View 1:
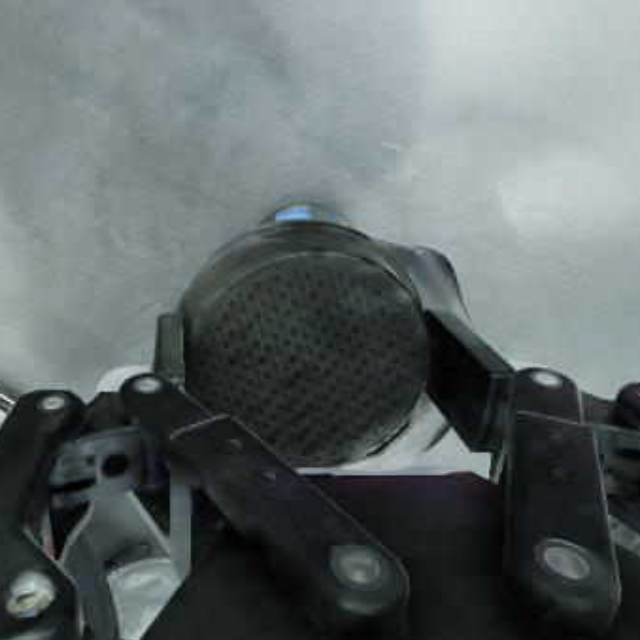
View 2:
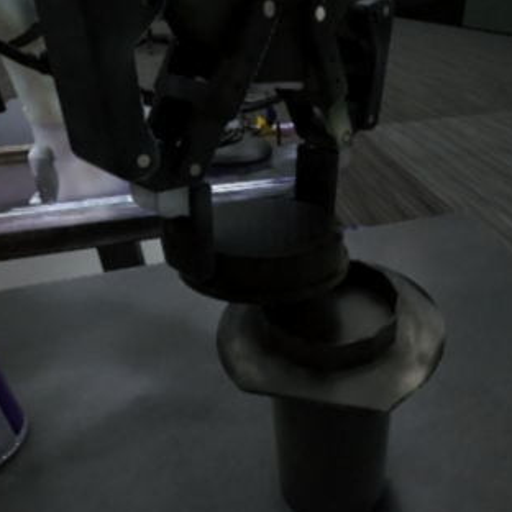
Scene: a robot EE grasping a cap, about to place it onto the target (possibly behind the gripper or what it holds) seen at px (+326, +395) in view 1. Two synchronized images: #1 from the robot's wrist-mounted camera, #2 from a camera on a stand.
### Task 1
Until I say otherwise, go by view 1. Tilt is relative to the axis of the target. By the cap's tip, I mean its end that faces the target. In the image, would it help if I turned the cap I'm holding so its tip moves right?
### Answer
Yes

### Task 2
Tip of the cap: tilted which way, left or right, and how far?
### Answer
8° to the left

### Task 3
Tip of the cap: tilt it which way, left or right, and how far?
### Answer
8° to the right

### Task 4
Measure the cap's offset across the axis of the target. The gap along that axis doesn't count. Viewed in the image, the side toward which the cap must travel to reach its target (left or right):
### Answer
Right

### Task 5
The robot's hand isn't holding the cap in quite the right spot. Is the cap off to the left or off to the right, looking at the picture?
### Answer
It's off to the left.

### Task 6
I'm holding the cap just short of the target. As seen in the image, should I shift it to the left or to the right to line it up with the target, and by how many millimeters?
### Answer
To the right, 7.4 mm

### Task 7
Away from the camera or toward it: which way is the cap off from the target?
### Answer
toward
